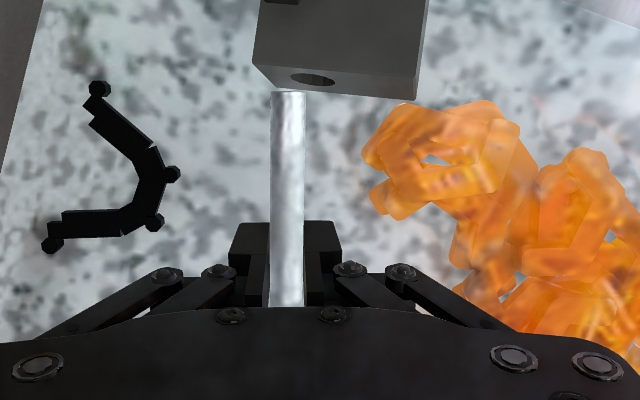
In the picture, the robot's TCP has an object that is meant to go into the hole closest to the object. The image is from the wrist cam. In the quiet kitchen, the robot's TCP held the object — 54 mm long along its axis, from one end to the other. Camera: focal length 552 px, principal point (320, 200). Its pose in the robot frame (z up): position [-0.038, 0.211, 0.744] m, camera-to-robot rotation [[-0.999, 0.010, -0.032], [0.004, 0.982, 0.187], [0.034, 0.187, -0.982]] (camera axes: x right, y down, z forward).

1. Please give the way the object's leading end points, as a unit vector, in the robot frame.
[-0.03, -1.00, 0.05]

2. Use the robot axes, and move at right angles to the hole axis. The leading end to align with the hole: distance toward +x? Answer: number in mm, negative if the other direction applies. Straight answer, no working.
-4.9

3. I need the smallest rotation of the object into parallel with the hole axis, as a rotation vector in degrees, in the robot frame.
[15, -1, -7]

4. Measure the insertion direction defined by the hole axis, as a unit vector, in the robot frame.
[-0.15, -0.97, -0.21]

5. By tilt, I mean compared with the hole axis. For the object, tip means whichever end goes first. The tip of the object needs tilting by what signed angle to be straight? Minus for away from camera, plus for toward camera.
-15°

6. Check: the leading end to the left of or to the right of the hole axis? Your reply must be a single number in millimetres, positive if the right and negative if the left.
-5.0

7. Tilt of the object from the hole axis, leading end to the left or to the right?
Left

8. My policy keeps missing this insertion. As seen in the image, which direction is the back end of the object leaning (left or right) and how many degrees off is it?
Right, 7 degrees
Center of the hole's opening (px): (312, 79)
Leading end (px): (288, 92)
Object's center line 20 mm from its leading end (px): (287, 179)
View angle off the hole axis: 76°
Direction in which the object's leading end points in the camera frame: [0.03, -0.97, -0.24]
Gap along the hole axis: 3.5 mm
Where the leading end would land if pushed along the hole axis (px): (290, 77)
